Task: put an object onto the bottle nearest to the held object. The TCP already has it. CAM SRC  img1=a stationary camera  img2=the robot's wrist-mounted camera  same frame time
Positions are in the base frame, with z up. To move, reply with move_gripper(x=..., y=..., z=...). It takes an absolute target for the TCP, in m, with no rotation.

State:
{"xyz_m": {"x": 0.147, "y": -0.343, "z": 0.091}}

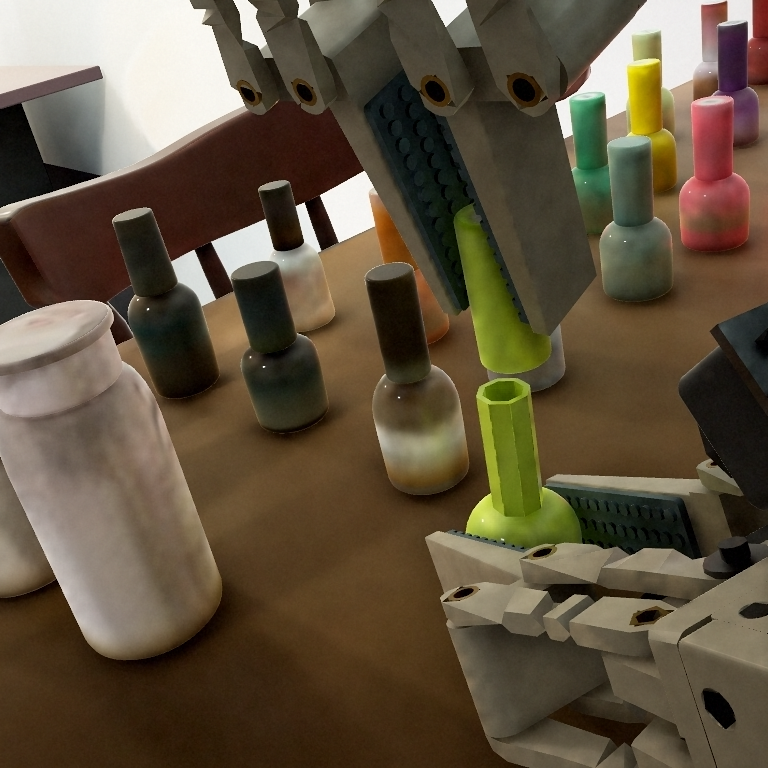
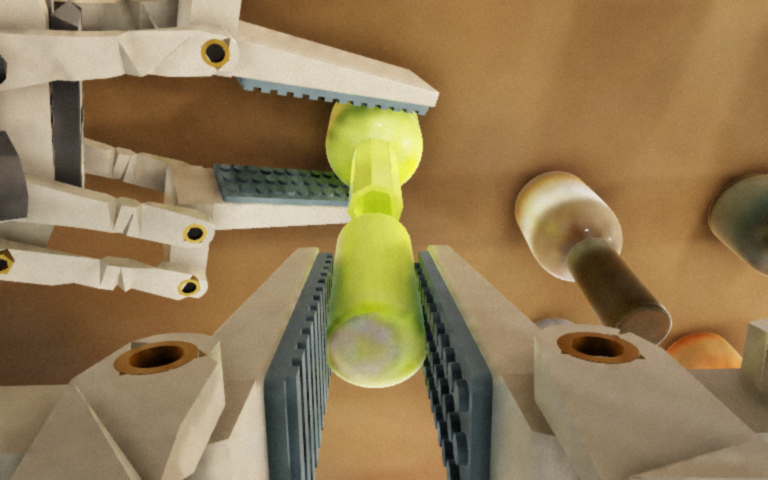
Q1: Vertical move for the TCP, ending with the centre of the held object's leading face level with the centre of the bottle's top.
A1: move_gripper(x=0.147, y=-0.343, z=0.085)
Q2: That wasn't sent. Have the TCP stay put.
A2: move_gripper(x=0.147, y=-0.343, z=0.091)
